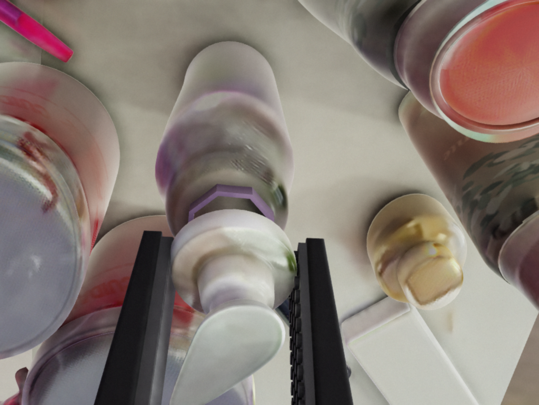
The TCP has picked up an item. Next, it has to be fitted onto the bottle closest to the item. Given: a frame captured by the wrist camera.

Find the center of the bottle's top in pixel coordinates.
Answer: (229, 231)
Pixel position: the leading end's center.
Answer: (231, 256)
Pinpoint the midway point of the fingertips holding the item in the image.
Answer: (233, 266)
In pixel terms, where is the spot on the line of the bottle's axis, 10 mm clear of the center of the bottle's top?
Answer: (230, 248)
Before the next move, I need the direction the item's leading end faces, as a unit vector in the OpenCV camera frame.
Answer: [-0.06, -0.60, 0.80]
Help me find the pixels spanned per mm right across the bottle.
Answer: 3.5
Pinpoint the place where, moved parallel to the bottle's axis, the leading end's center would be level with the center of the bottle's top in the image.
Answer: (230, 214)
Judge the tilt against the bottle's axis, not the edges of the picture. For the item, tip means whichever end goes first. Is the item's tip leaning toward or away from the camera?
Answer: It's leaning toward the camera.
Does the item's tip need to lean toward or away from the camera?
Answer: It needs to lean away from the camera.
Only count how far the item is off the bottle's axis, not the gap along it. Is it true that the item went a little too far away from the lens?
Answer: No
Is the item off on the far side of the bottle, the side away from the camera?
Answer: No
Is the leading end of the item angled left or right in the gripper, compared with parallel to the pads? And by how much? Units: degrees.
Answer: 2.8° left
